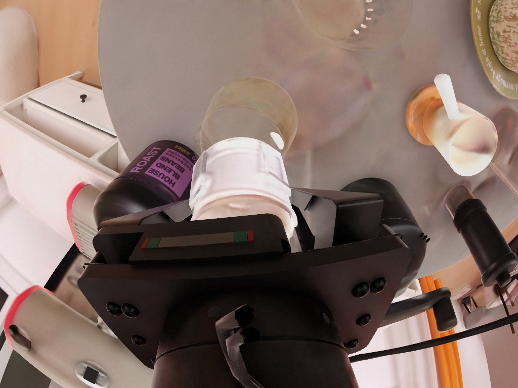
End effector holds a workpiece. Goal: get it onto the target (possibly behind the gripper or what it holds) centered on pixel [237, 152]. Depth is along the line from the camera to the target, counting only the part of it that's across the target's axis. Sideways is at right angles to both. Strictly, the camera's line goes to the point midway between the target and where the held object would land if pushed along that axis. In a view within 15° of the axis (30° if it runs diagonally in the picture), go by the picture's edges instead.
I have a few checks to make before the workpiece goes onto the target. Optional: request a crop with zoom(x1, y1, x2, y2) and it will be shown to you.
zoom(120, 40, 330, 250)
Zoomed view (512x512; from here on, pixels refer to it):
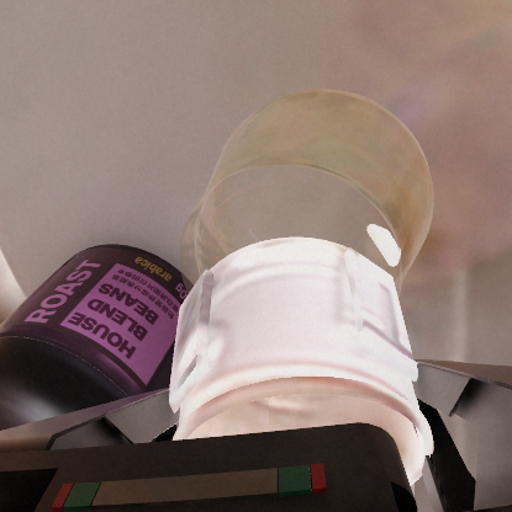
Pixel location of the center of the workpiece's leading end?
[292, 318]
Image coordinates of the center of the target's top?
[286, 274]
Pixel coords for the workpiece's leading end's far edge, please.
[262, 380]
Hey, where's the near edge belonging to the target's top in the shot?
[328, 173]
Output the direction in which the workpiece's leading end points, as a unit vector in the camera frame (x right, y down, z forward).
[-0.10, -0.77, 0.63]
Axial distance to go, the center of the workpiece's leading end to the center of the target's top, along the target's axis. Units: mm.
10 mm
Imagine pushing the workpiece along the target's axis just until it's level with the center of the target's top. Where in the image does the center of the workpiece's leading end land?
[298, 302]
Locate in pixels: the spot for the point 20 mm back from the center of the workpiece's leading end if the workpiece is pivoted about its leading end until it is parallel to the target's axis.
[278, 356]
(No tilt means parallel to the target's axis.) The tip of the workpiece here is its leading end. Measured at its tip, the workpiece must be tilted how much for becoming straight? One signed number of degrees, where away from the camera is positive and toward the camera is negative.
+7°
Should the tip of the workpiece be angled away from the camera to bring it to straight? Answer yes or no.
yes
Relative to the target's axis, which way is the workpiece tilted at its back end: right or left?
right
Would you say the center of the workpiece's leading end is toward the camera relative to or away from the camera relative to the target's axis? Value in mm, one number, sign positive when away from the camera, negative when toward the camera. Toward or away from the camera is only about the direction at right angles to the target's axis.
+8
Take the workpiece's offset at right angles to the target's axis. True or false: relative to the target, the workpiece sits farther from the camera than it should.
True
